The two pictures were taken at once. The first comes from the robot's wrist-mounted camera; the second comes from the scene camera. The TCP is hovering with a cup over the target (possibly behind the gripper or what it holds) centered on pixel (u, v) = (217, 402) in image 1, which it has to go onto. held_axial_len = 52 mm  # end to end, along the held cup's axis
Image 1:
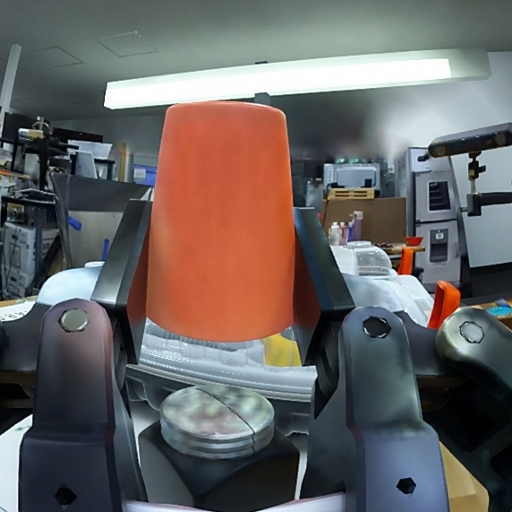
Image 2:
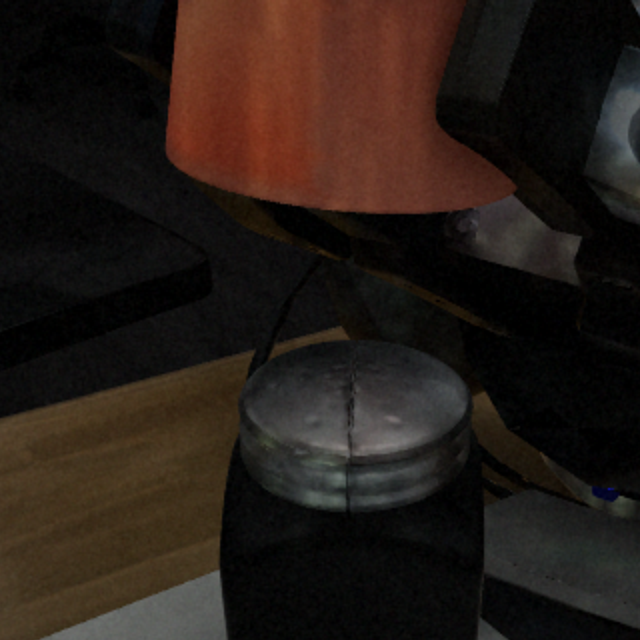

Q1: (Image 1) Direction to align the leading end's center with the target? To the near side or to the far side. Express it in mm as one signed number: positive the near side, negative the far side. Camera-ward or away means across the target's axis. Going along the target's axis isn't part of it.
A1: +4
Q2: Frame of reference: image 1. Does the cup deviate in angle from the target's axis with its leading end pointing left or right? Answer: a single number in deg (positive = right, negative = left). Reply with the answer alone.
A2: 0.0
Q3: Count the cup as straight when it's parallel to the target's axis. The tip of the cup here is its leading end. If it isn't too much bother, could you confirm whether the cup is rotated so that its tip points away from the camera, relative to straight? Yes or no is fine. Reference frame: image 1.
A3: Yes
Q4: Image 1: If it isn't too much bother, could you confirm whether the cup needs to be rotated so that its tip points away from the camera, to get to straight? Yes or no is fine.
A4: No
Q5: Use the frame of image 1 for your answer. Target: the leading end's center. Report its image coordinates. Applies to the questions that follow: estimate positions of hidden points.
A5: [219, 308]
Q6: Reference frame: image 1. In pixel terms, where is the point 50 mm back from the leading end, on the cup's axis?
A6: [225, 119]
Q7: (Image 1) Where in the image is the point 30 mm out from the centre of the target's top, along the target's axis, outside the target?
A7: [219, 304]
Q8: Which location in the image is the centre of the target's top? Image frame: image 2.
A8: [361, 372]
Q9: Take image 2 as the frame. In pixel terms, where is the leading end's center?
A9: [345, 166]
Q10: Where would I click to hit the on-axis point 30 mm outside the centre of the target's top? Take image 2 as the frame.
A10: [366, 135]
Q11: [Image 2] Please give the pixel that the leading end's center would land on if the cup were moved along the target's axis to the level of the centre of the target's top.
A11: [343, 384]
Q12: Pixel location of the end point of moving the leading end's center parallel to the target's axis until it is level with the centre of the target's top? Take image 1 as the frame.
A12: [217, 395]
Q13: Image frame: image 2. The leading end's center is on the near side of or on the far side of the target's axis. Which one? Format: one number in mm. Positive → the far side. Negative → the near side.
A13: -3
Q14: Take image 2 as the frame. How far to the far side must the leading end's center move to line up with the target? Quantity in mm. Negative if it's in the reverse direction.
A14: +3
